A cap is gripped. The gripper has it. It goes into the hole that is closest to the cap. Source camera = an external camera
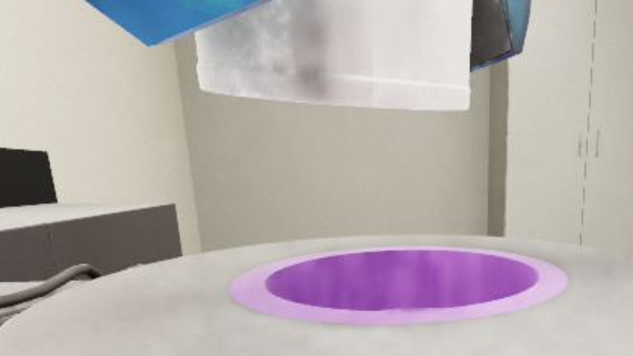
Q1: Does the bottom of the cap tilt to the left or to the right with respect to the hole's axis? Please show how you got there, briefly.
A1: Bottom at x=345, y=99
10 mm back along its center line: x=343, y=30
If it were straight, that would be at x=342, y=32
The difference has a component of 1.8 px to the right
At about 6.64 px/mm, that's 1.8 / 6.64 = 0.3 mm
Its top leans asin(0.3 / 10) = 2° that way, so its bottom points to the left
Answer: left
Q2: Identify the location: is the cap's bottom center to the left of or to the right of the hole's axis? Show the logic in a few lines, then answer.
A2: Bottom at x=345, y=99, hole at x=408, y=271
Gap along the axis ≈ 28.9 mm
Pushed straight in, it lands at x=355, y=269
Its miss has a component of 53.4 px to the left
Scale that way ≈ 5.73 px/mm
Offset = 53.4 / 5.73 = 9.3 mm
Answer: left
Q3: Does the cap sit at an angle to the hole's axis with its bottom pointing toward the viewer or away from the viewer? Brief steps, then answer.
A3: If it were straight, the cap would be seen about 99° from end-on
It's seen about 88° from end-on
Its top leans 99 - 88 = 11° toward the viewer, so its bottom points away from the viewer
Answer: away
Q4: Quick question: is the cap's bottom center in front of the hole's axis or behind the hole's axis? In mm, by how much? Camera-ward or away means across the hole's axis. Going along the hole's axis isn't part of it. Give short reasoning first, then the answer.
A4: Bottom at x=345, y=99, hole at x=408, y=271
Gap along the axis ≈ 28.9 mm
Pushed straight in, it lands at x=355, y=269
Its miss has a component of 3.6 px away from the viewer
Scale that way ≈ 1.19 px/mm
Offset = 3.6 / 1.19 = 3.0 mm
Answer: behind, 3.0 mm
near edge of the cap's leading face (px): x=334, y=105
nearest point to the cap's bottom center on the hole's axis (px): x=404, y=98
